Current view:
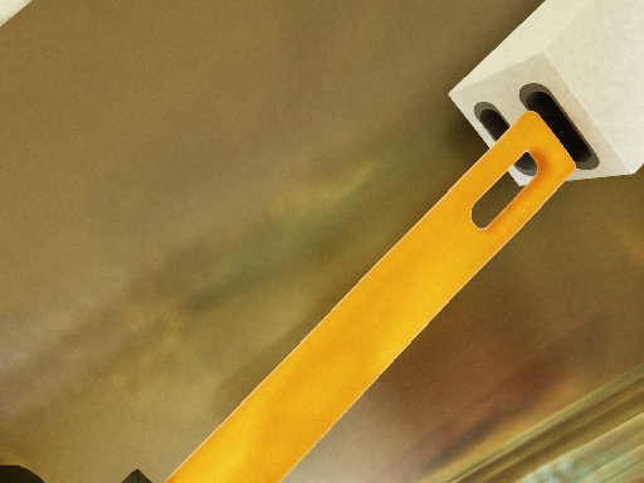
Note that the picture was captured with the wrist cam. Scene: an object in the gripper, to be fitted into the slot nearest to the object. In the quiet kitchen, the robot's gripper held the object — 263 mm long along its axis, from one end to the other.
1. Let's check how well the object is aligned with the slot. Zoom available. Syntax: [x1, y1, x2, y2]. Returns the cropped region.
[304, 0, 644, 340]
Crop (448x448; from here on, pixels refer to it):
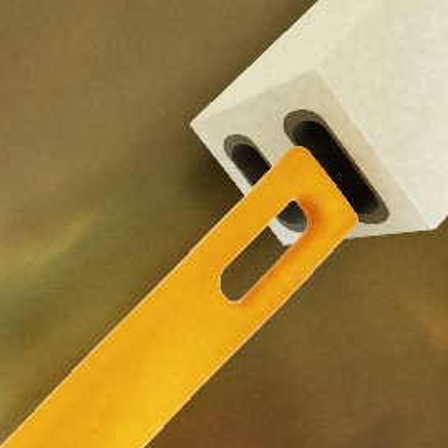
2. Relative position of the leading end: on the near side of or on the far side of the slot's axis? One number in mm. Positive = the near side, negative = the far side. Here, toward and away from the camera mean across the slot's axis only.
3.3
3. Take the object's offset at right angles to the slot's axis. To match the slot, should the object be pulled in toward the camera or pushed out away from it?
Pushed out
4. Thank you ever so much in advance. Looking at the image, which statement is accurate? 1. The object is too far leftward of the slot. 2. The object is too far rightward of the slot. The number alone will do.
2
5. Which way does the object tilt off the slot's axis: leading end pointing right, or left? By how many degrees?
Left, 1 degree
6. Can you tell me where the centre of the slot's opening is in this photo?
(335, 168)
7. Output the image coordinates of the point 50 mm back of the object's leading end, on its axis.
(164, 355)
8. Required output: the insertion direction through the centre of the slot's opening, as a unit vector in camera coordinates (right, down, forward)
[0.71, -0.68, 0.17]
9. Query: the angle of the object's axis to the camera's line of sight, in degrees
57 degrees
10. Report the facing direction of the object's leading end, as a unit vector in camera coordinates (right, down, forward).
[0.70, -0.69, 0.19]
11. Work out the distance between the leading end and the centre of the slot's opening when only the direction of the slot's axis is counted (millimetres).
5.3 mm
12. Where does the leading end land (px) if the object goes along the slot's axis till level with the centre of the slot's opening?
(344, 164)
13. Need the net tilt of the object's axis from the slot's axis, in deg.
1 degree
